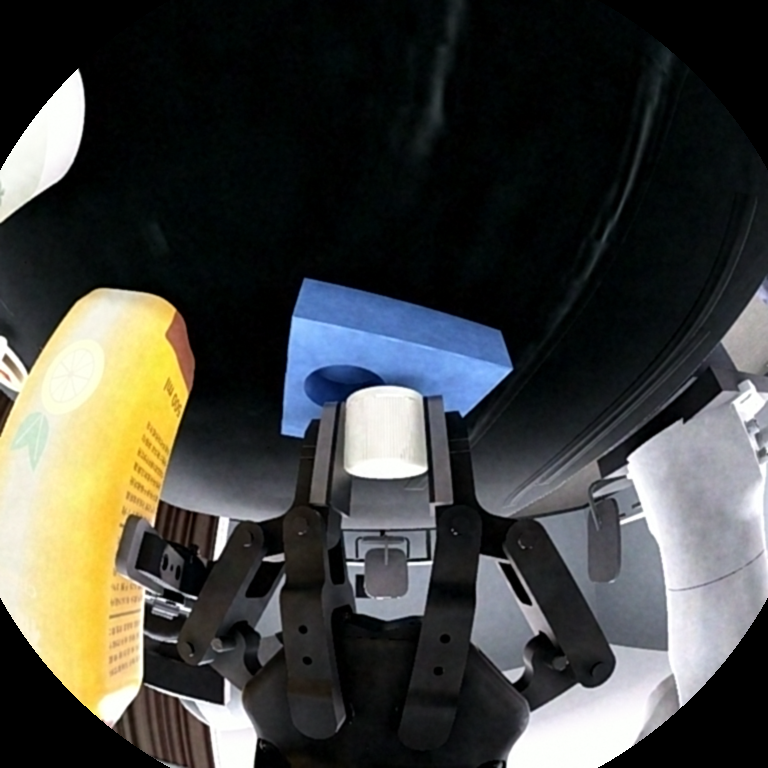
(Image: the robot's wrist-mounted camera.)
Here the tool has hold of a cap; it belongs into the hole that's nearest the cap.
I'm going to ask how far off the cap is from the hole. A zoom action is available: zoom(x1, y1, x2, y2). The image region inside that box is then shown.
zoom(210, 260, 500, 550)
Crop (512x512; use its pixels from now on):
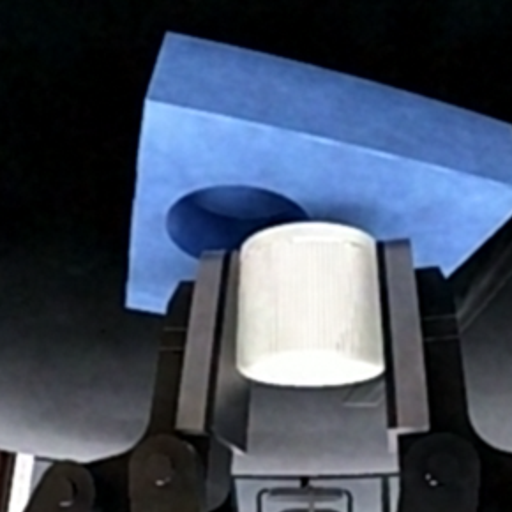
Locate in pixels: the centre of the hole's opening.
(239, 231)
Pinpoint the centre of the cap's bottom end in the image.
(310, 254)
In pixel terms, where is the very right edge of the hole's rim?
(313, 234)
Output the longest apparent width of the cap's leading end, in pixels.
138
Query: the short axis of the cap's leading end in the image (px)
57
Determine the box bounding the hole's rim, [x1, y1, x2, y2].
[165, 184, 313, 269]
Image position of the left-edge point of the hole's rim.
(166, 228)
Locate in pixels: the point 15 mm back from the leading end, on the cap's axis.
(311, 322)
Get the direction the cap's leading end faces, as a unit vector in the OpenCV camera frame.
[-0.01, -0.88, 0.47]
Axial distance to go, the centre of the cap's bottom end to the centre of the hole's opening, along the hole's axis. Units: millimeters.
5.5 mm
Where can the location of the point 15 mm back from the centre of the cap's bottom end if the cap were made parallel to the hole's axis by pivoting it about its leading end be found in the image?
(311, 319)
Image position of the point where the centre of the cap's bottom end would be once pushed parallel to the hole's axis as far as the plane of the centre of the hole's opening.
(310, 232)
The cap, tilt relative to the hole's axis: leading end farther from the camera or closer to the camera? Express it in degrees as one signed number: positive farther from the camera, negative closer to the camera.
-7
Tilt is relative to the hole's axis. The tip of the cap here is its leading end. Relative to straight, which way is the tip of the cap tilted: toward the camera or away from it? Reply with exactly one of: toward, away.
toward
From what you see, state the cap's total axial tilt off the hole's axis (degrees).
7
